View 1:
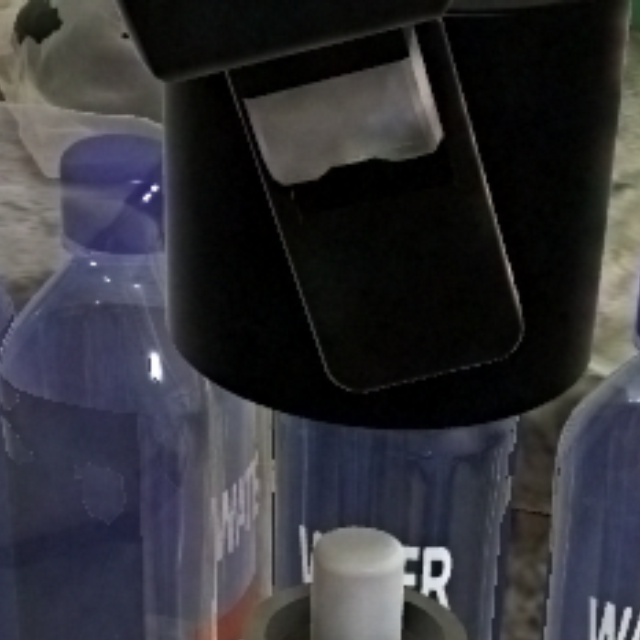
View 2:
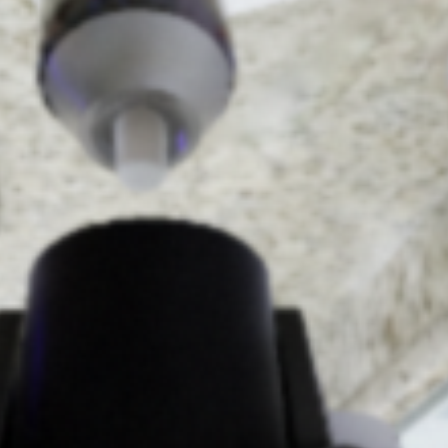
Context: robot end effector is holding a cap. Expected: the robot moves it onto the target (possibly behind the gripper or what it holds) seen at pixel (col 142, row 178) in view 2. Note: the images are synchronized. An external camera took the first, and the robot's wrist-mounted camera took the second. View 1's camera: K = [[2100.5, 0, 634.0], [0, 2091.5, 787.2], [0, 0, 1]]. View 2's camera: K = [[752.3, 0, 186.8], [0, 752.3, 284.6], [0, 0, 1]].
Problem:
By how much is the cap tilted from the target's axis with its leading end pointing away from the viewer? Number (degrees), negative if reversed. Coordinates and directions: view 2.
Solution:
0
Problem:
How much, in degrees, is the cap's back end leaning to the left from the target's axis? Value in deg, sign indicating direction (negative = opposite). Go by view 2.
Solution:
2
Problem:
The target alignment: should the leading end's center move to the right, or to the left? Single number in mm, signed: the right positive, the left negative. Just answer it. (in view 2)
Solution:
-0.7
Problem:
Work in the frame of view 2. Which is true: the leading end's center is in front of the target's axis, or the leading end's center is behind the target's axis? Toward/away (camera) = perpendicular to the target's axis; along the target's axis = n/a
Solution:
Behind
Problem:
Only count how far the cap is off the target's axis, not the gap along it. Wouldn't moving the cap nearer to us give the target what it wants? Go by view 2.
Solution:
Yes
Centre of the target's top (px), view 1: (359, 545)
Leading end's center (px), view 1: (382, 328)
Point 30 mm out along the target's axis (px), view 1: (368, 330)
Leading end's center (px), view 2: (150, 290)
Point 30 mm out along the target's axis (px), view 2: (146, 285)
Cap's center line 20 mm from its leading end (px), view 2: (150, 374)
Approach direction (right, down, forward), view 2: [-0.06, -0.84, 0.54]
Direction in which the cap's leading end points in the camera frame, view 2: [-0.03, -0.84, 0.54]
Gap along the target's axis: 30.0 mm
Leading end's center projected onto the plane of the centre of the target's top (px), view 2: (145, 182)
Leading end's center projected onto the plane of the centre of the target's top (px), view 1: (372, 543)
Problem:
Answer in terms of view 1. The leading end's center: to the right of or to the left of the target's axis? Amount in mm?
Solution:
Right, 1.7 mm
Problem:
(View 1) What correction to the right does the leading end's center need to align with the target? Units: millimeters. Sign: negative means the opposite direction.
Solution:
-1.7
